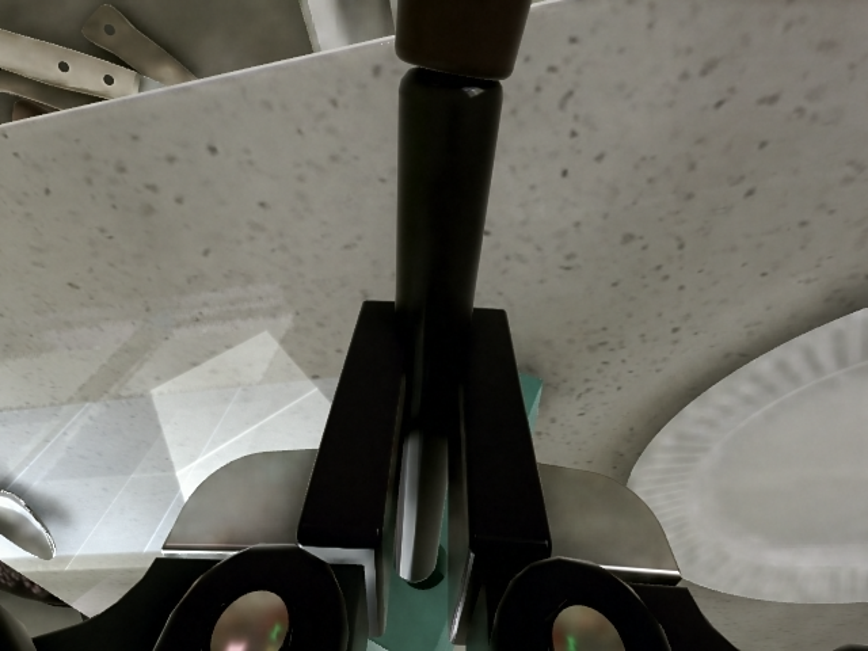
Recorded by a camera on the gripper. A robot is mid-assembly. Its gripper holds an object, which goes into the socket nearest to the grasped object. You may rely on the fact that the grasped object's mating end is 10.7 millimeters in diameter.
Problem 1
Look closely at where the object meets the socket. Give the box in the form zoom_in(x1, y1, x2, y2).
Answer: zoom_in(320, 411, 560, 651)
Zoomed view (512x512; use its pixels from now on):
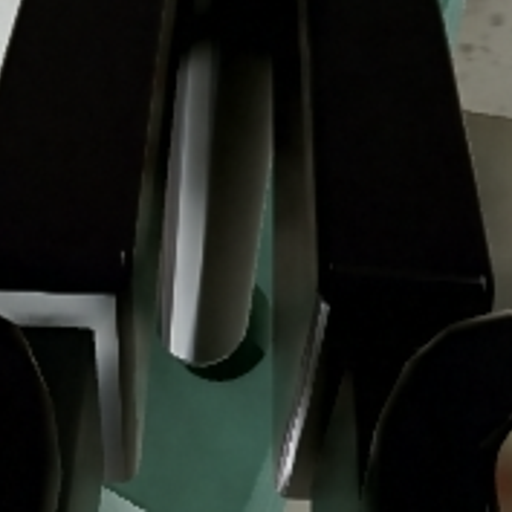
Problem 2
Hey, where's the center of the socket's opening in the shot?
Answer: (220, 323)
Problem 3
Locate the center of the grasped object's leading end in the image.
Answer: (200, 321)
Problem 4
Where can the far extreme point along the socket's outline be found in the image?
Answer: (216, 271)
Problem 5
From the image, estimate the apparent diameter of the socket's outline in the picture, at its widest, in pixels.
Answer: 111
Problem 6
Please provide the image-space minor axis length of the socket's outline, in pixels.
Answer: 105
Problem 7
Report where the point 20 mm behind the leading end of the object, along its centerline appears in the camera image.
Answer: (207, 226)
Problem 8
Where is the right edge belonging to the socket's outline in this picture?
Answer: (273, 318)
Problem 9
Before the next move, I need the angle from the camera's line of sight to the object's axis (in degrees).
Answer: 24
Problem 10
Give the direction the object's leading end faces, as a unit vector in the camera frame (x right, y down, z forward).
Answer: [-0.06, 0.80, 0.60]
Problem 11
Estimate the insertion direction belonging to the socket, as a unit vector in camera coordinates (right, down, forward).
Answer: [0.01, 0.81, 0.59]
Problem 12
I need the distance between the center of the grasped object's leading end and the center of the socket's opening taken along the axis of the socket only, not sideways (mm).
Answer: 13.8
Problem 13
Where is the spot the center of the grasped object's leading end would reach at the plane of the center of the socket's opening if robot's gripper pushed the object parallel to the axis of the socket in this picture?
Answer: (204, 376)
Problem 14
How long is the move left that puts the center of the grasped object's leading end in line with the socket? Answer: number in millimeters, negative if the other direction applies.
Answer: -2.4
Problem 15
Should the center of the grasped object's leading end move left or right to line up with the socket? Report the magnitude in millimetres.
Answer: 2.4 mm right
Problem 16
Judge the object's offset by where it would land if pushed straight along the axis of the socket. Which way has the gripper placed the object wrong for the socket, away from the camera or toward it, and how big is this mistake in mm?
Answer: Toward the camera, 5.9 mm.
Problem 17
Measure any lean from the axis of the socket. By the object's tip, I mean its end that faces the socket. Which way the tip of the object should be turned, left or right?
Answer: It should be turned to the right.
